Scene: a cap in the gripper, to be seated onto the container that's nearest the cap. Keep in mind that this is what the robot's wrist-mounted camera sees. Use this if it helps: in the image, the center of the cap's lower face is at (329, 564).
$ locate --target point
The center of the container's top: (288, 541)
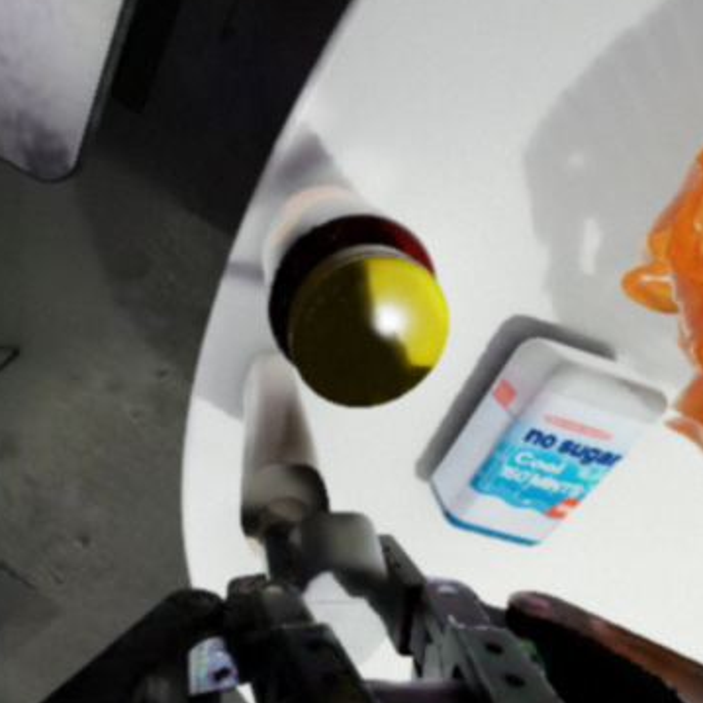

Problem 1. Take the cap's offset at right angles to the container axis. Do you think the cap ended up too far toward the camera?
No
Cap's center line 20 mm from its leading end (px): (340, 616)
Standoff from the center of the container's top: 9.8 mm
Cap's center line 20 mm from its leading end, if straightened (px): (338, 615)
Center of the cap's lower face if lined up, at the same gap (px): (290, 562)
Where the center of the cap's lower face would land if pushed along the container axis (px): (325, 543)
